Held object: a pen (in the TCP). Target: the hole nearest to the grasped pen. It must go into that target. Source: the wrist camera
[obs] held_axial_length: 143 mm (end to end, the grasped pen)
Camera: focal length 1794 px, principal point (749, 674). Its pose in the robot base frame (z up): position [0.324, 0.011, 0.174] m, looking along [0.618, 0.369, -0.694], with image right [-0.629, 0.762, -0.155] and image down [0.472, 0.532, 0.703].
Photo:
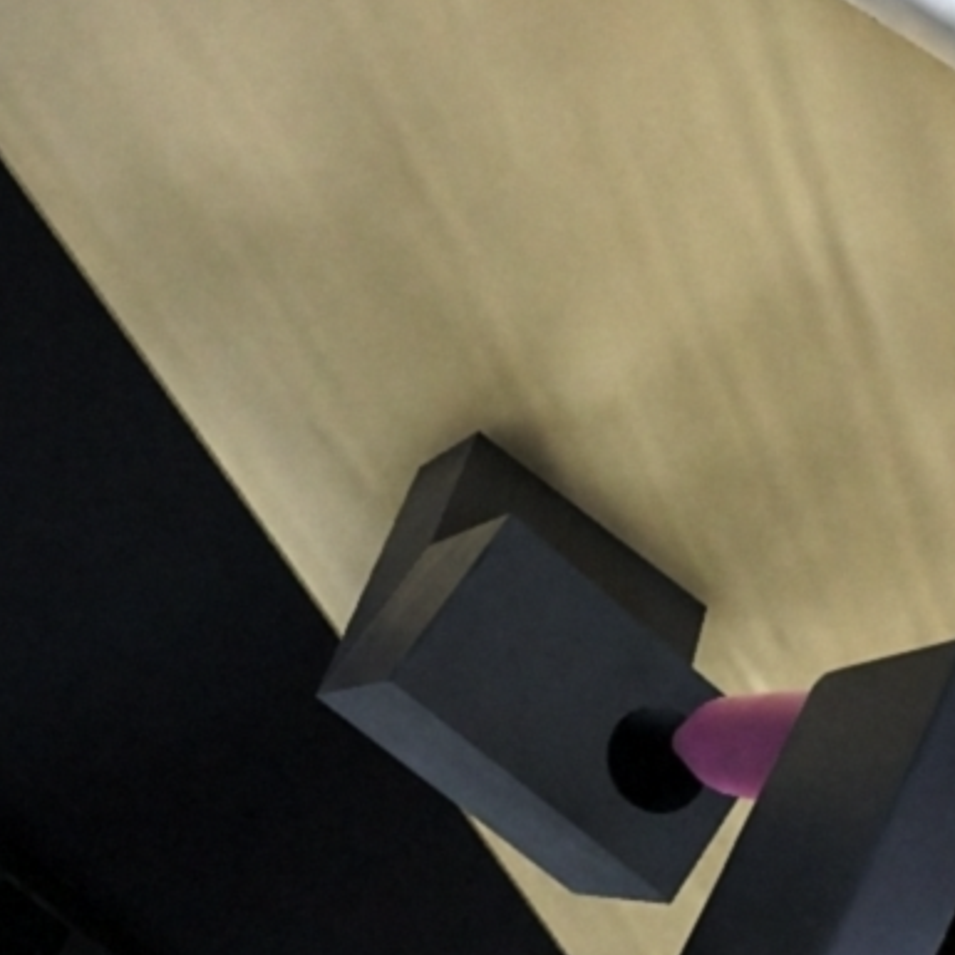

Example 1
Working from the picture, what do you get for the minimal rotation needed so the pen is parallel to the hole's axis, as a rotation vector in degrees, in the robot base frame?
[-2, -6, -3]

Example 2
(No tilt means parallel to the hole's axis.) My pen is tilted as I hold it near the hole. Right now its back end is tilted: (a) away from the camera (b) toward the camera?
b

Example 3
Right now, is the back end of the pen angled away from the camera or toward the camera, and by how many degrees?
Toward the camera, 7 degrees

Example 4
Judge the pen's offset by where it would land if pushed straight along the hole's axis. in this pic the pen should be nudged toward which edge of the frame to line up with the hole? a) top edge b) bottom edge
b

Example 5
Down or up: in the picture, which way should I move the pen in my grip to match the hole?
down

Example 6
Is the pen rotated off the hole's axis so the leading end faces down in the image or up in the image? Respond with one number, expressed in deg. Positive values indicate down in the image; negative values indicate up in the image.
-3

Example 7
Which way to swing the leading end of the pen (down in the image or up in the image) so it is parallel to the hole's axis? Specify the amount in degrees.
Down, 3 degrees

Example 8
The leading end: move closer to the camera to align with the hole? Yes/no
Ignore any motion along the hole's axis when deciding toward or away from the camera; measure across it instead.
No

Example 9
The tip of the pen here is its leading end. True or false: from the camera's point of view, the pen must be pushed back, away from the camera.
True

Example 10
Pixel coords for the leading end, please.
(685, 742)

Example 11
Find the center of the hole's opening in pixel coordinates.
(658, 759)

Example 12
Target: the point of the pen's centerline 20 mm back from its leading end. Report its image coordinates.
(757, 747)

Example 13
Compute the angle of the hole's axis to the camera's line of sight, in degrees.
25 degrees

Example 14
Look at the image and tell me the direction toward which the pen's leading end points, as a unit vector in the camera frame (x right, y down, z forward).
[-0.37, 0.01, 0.93]

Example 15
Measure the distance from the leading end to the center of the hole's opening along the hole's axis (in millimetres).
10.2 mm

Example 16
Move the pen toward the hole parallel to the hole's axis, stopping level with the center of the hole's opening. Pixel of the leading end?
(643, 745)
